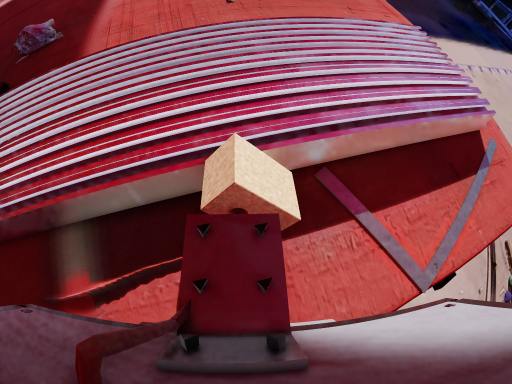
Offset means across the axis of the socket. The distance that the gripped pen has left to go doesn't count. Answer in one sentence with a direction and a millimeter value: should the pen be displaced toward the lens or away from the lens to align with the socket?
It should be displaced 6.0 mm away from the lens.
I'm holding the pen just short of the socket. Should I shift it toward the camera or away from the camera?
I should shift it away from the camera.
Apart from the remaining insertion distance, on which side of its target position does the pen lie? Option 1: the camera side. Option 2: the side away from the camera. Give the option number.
1
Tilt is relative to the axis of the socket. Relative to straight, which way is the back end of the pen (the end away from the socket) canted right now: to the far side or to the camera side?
Far side
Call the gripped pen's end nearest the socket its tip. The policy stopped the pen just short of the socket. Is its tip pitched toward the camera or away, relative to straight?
Its tip is pitched toward the camera.
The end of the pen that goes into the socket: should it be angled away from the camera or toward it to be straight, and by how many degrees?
Away from the camera, 12.2°
